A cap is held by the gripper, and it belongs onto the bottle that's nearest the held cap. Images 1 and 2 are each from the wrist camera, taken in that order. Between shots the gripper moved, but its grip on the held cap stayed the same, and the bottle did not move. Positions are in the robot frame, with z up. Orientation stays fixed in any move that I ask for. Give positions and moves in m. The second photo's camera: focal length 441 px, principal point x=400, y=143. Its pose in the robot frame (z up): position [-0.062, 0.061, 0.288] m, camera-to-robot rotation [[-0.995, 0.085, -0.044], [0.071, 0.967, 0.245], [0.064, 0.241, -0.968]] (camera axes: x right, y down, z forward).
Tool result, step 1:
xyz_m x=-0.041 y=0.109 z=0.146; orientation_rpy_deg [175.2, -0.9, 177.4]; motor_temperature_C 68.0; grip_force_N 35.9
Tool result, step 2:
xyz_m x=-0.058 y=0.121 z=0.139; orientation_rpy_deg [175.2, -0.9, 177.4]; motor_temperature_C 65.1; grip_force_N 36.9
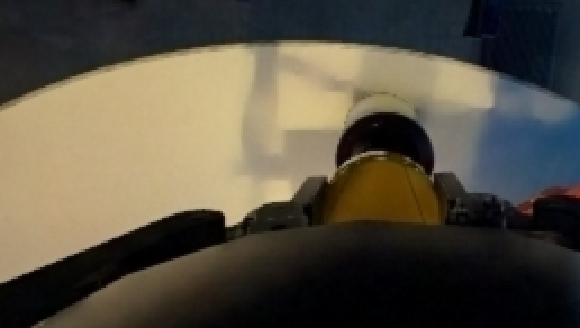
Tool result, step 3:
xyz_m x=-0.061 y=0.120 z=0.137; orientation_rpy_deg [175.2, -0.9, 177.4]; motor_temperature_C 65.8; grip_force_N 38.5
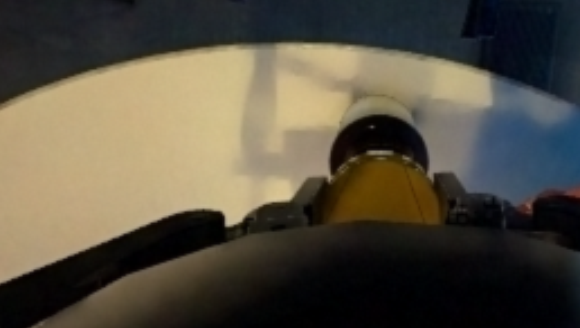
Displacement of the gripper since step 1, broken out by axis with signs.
x=-0.020 y=0.011 z=-0.009

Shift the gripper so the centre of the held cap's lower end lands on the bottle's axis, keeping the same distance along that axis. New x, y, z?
x=-0.062 y=0.123 z=0.137

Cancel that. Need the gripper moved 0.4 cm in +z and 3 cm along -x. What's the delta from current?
x=-0.030 y=0.000 z=0.004
